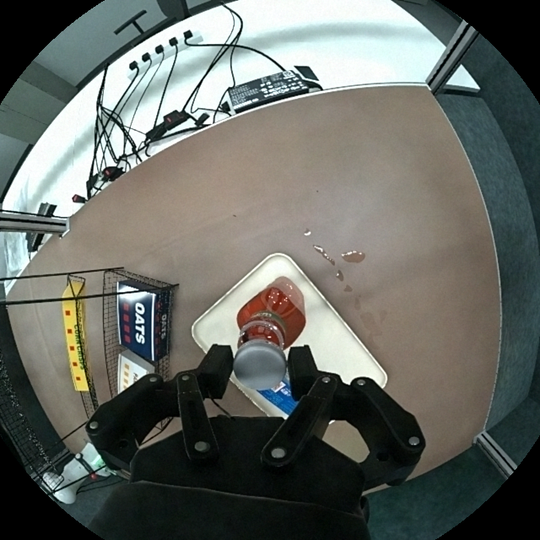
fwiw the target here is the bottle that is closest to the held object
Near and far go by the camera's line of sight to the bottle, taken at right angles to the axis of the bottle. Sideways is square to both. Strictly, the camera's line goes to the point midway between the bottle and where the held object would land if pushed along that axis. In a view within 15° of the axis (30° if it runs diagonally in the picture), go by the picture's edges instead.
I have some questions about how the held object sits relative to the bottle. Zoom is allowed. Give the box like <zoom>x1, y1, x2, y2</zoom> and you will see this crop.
<zoom>210, 310, 310, 410</zoom>
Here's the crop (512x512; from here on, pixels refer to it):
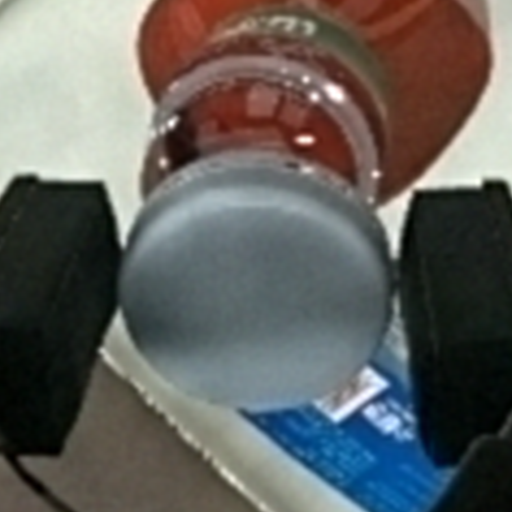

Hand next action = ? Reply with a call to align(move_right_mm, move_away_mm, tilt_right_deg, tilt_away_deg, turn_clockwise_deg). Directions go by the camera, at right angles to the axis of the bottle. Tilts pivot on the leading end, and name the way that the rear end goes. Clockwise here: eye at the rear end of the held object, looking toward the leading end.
align(-6.6, -2.3, -7, 0, 0)

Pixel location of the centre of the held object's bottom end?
[258, 269]

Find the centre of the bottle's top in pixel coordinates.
[244, 196]

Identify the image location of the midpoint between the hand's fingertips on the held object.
[263, 230]

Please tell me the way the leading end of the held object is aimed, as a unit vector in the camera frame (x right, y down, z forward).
[0.02, -0.10, 1.00]

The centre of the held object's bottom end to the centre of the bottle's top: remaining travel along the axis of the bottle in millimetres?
17 mm

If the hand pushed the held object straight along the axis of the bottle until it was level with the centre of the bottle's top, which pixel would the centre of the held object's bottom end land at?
[276, 224]
